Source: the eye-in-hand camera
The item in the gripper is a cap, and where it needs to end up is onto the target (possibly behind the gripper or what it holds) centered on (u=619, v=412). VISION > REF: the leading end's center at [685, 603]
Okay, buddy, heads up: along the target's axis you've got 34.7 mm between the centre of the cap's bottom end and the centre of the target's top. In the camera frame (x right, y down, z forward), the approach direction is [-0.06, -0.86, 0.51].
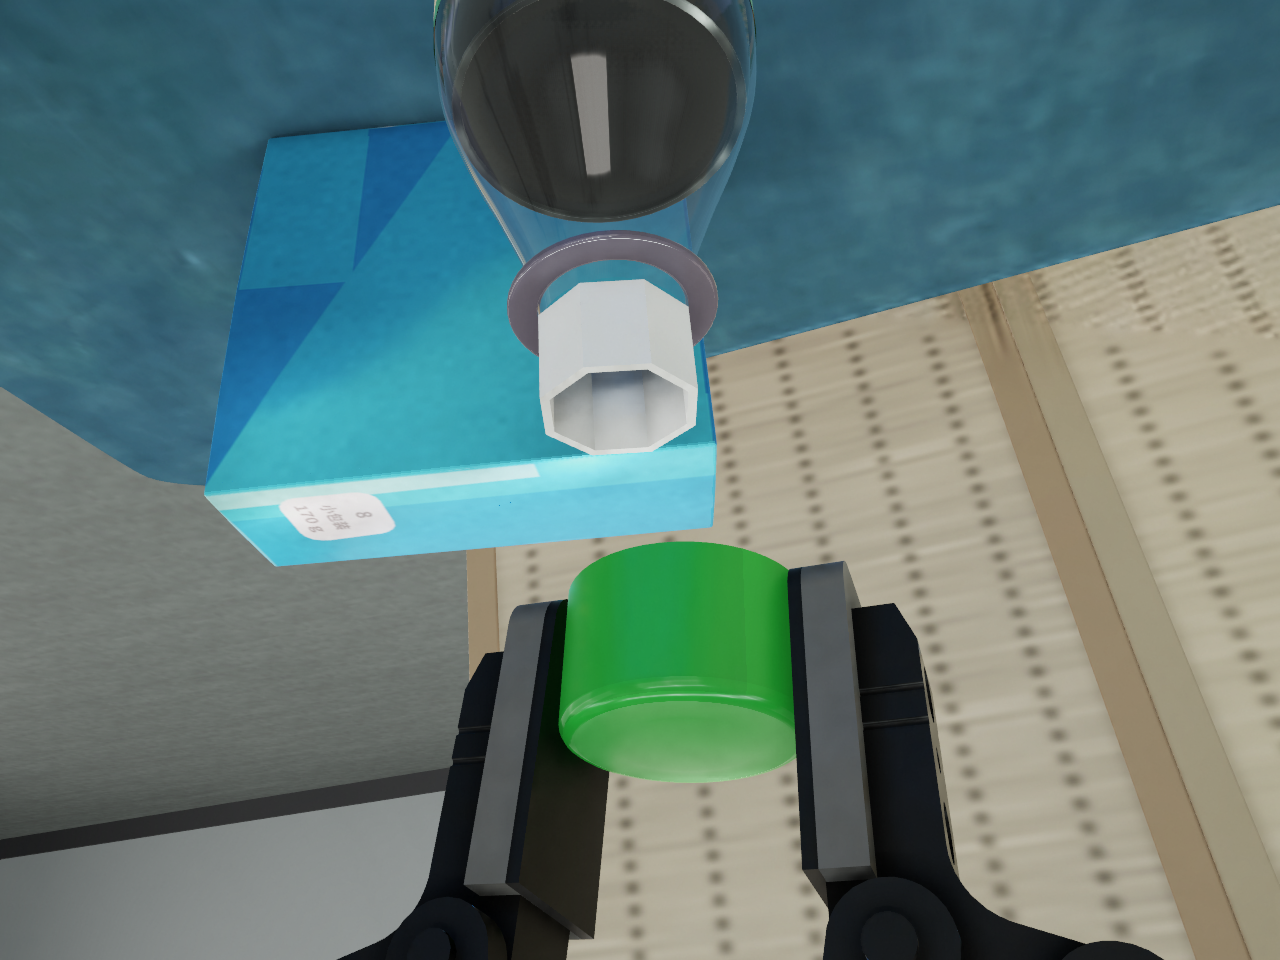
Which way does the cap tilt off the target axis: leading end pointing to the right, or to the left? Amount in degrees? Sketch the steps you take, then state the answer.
Leading end at [685, 603]
10 mm back along its center line: [685, 674]
If it were straight, that would be at [692, 676]
The difference has a component of 7.1 px to the left
At about 8.02 px/mm, that's 7.1 / 8.02 = 0.9 mm
Its tail end leans asin(0.9 / 10) = 5° that way, so its leading end points to the right
Answer: right, 5°
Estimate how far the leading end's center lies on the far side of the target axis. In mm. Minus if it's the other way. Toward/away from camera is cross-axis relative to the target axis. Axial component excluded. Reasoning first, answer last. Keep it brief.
Leading end at [685, 603], target at [619, 412]
Gap along the axis ≈ 34.7 mm
Pushed straight on, it lands at [665, 387]
Its miss has a component of 21.3 px nearer to the camera
Scale that way ≈ 3.86 px/mm
Offset = 21.3 / 3.86 = 5.5 mm
Answer: -5.5
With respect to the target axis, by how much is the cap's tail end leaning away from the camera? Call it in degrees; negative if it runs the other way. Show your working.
If it were straight, the cap would be seen about 66° from end-on
It's seen about 62° from end-on
Its tail end leans 66 - 62 = 4° nearer to the camera, so its leading end points further from the camera
Answer: -4
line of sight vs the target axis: 55°
